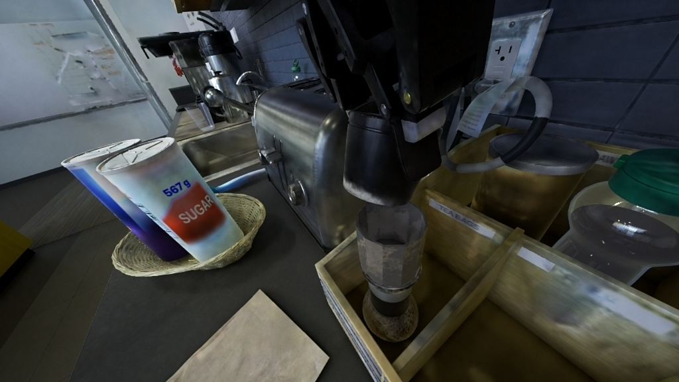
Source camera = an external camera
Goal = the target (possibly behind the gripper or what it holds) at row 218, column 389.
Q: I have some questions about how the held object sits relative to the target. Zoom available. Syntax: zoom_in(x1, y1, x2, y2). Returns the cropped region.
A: zoom_in(300, 110, 510, 320)
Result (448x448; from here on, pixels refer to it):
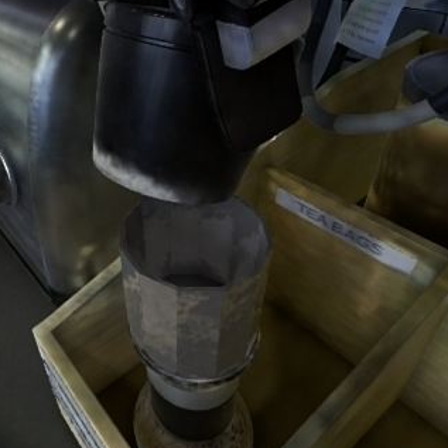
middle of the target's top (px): x=192, y=231
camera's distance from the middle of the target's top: 14.7 cm
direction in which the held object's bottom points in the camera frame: [-0.18, 0.91, 0.38]
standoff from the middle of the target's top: 13 mm
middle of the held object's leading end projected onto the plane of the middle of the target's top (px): x=163, y=199

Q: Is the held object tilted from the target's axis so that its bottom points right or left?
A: left

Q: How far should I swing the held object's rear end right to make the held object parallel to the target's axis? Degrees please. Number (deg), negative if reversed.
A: -16

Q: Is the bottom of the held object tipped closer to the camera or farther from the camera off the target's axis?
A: closer

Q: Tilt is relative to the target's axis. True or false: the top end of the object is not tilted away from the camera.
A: False

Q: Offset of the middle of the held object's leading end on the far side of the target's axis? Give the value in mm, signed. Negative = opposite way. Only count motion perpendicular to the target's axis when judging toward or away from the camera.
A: 16
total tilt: 23°
